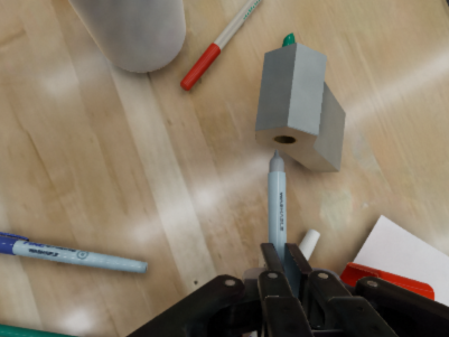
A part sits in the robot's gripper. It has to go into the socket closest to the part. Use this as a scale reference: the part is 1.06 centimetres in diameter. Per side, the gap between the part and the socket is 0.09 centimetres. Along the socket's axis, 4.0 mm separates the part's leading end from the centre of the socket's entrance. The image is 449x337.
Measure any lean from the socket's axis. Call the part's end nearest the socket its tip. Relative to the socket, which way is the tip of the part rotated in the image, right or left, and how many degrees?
Left, 7 degrees
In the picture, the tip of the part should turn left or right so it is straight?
right
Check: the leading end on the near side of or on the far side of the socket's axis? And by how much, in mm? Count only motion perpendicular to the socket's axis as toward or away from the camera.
far side, 6 mm
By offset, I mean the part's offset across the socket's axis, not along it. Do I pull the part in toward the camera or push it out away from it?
Pull it in toward the camera, 6 mm.
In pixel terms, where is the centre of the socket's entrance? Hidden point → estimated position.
x=285, y=139
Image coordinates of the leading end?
x=276, y=149
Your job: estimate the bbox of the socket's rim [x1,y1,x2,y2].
[274, 135, 295, 143]
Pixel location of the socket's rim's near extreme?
x=285, y=135
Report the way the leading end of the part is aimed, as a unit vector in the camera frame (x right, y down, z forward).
[0.01, -0.99, 0.12]
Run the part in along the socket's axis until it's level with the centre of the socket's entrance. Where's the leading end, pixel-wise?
x=277, y=143
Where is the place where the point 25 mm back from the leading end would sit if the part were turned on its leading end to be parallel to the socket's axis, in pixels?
x=271, y=190
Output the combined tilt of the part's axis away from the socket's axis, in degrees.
7 deg
